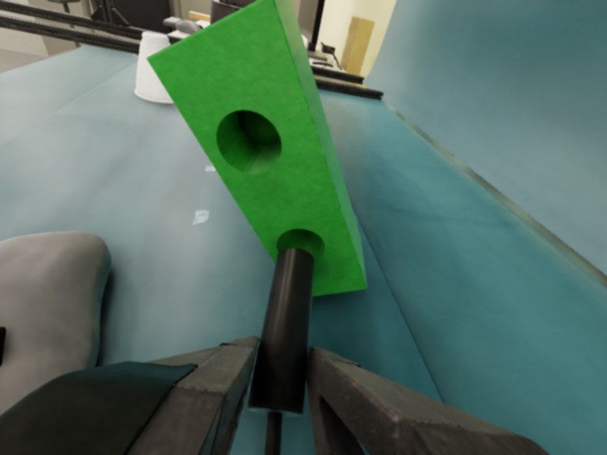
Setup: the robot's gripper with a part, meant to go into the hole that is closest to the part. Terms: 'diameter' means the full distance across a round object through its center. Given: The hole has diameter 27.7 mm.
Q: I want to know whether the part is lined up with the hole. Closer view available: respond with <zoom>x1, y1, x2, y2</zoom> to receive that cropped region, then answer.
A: <zoom>190, 180, 400, 390</zoom>
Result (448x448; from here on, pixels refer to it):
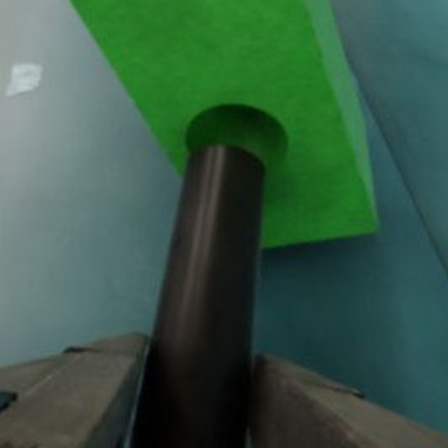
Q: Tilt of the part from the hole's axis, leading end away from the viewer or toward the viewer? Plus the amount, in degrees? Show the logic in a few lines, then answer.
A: Leading end at (225, 168)
50 mm back along its center line: (198, 365)
If it were straight, that would be at (200, 353)
The difference has a component of 14.6 px away from the viewer
At about 2.2 px/mm, that's 14.6 / 2.2 = 6.6 mm
Its rear end leans asin(6.6 / 50) = 8° that way, so its leading end points toward the viewer
Final answer: Toward, 8 degrees
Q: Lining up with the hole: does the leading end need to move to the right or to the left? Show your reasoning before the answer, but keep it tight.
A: Leading end at (225, 168), hole at (236, 143)
Gap along the axis ≈ 3.6 mm
Pushed straight in, it lands at (227, 158)
Its miss has a component of 7.5 px to the left
Scale that way ≈ 3.7 px/mm
Offset = 7.5 / 3.7 = 2.0 mm
Final answer: Right
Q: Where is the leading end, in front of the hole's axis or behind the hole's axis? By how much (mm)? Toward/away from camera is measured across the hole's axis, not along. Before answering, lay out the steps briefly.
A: Leading end at (225, 168), hole at (236, 143)
Gap along the axis ≈ 3.6 mm
Pushed straight in, it lands at (227, 158)
Its miss has a component of 15.9 px away from the viewer
Scale that way ≈ 2.59 px/mm
Offset = 15.9 / 2.59 = 6.1 mm
Final answer: Behind, 6.1 mm
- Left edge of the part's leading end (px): (185, 162)
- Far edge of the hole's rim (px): (231, 178)
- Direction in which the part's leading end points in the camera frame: [0.09, -0.74, 0.67]
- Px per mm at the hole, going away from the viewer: 2.7
